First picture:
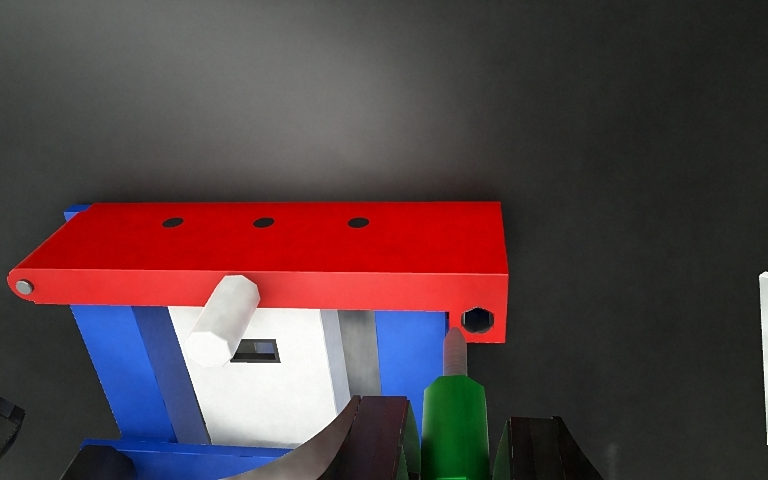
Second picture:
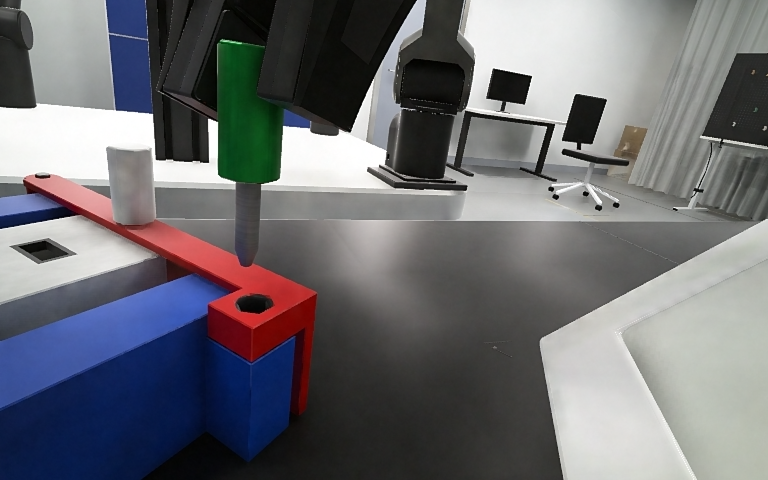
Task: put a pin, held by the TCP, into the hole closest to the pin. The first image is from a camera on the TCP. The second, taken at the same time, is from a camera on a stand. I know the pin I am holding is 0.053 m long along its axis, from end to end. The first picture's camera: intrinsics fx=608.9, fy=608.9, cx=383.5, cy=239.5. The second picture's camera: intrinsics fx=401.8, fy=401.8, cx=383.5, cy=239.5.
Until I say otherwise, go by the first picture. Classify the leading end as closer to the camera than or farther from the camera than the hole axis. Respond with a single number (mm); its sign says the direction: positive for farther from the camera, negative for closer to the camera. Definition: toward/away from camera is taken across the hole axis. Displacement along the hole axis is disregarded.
-2.9
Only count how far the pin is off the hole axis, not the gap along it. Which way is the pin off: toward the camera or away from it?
Toward the camera, 2.9 mm.
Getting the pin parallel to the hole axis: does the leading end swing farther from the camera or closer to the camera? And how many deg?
0.2° farther
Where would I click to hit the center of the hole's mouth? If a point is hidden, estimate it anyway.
[477, 321]
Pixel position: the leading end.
[454, 330]
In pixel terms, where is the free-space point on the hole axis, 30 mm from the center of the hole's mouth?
[480, 399]
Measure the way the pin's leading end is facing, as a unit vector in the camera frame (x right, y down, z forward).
[0.10, -0.51, 0.85]
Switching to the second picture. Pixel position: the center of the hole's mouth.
[254, 302]
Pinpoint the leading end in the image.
[246, 265]
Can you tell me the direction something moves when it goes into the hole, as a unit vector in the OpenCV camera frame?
[-0.14, 0.92, 0.36]
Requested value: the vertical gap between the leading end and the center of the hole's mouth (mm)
7.6
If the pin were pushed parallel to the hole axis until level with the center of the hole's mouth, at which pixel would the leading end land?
[245, 290]
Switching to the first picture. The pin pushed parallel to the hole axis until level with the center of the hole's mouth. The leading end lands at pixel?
[455, 312]
